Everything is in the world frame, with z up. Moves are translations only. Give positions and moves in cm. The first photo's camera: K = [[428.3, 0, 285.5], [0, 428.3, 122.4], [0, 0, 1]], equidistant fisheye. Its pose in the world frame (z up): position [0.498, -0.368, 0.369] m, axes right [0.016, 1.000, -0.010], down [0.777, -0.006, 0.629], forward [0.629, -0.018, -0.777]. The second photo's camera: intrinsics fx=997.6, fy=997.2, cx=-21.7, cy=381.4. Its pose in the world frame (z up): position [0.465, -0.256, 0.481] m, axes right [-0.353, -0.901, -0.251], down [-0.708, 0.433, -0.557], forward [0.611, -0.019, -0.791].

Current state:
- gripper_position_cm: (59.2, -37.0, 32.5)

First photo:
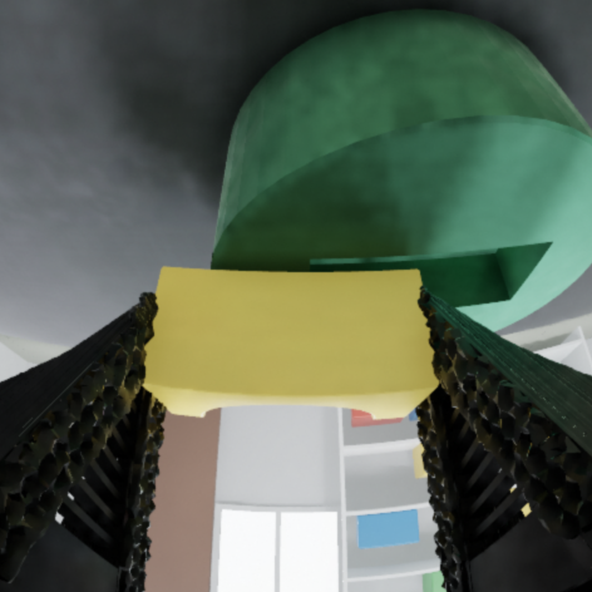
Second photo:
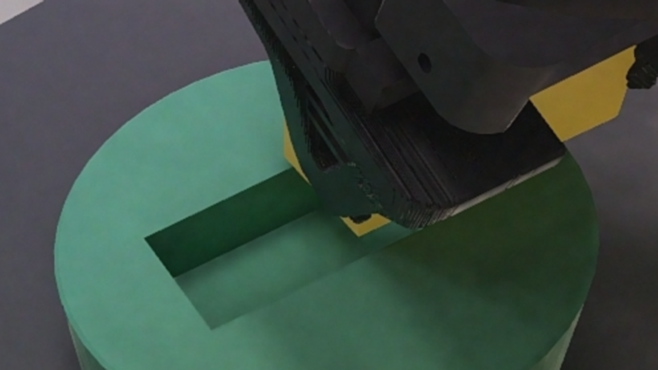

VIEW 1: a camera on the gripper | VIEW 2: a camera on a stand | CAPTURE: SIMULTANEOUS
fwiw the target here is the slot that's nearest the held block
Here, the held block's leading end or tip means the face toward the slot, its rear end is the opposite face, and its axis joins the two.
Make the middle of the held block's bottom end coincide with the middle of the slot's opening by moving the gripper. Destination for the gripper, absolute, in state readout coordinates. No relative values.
(58.9, -33.6, 32.4)
